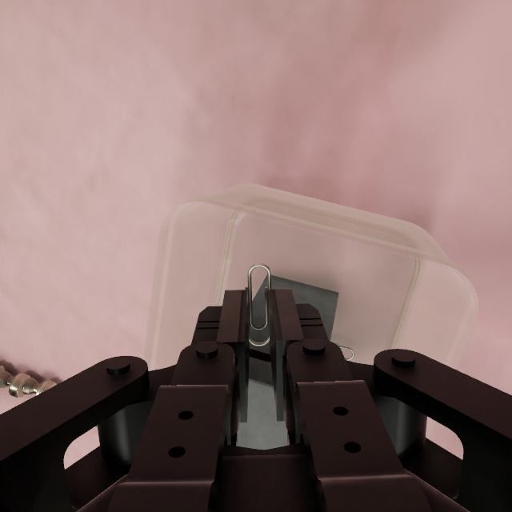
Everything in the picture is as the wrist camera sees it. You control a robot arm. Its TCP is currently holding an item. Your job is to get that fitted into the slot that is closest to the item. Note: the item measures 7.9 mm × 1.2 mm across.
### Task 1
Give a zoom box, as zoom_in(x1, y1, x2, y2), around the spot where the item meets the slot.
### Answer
zoom_in(200, 230, 390, 420)
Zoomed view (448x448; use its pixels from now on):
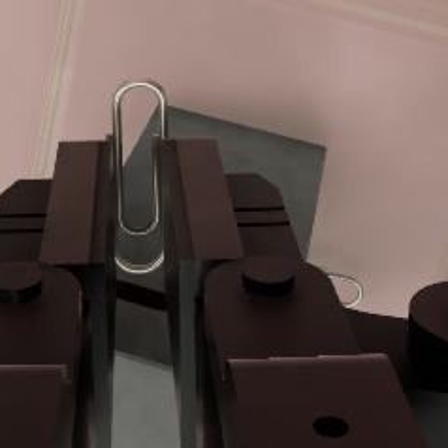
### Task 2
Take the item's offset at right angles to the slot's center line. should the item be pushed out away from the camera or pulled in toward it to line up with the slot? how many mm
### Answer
pushed out away from the camera, 5.2 mm
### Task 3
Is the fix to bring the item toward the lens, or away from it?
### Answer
Away from the lens, 5.2 mm.
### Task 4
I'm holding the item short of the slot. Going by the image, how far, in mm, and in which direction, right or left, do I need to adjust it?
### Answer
0.7 mm, left
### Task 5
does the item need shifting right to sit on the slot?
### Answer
no
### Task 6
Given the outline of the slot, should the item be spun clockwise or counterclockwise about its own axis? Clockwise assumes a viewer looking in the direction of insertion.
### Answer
clockwise
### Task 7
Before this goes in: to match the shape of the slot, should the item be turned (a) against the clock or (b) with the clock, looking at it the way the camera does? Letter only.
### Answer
b
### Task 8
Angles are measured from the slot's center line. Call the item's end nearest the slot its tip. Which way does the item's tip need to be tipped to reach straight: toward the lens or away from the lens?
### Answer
Toward the lens, by 3°.
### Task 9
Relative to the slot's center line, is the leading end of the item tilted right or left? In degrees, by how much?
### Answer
right, 11°
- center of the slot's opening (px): (130, 292)
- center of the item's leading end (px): (140, 273)
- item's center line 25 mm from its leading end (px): (136, 103)
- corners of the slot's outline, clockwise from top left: (95, 273), (173, 295), (167, 312), (87, 289)
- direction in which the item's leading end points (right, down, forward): [0.02, 0.92, 0.39]
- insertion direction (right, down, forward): [-0.18, 0.91, 0.36]
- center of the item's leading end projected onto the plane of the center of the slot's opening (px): (131, 314)
